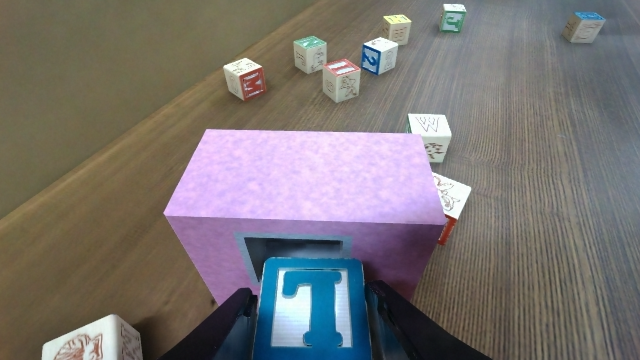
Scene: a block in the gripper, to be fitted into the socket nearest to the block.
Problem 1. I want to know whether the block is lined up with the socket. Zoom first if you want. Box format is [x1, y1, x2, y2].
[200, 120, 440, 360]
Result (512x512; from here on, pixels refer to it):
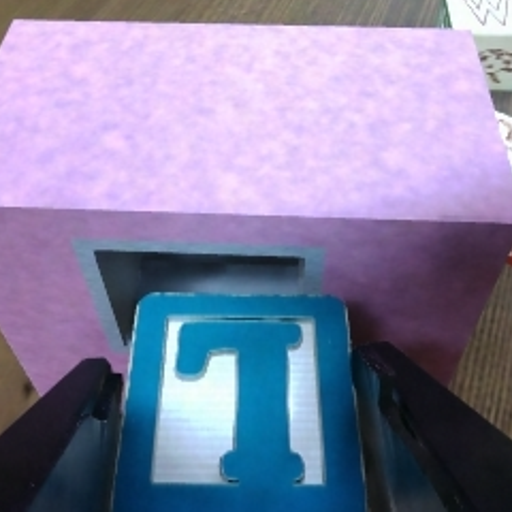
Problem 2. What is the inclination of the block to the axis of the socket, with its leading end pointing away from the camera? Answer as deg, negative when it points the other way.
0
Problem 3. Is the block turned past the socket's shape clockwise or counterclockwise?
clockwise
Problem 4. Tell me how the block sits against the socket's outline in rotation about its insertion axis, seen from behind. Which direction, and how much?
Clockwise, 2 degrees
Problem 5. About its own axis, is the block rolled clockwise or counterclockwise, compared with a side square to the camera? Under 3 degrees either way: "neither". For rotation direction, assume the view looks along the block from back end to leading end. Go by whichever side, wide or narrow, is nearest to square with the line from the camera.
neither
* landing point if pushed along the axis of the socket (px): (242, 319)
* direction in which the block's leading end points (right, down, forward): [0.00, -0.72, 0.69]
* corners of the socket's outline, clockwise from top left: (92, 249), (305, 257), (298, 353), (124, 346)
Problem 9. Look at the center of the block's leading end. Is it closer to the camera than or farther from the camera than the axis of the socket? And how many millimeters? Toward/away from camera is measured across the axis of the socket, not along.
farther, 3 mm
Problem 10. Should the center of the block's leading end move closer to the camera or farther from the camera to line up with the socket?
closer
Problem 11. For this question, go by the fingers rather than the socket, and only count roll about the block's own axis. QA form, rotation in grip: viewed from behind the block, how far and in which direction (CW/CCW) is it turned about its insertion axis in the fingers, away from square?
2° CW
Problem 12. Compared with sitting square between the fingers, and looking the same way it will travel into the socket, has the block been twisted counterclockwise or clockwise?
clockwise
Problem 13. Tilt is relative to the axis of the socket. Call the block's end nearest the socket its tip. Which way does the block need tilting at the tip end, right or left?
Right
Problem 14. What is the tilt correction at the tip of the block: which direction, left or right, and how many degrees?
Right, 3°
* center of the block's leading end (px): (240, 339)
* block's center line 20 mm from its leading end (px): (239, 472)
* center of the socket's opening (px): (205, 306)
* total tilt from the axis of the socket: 3 degrees
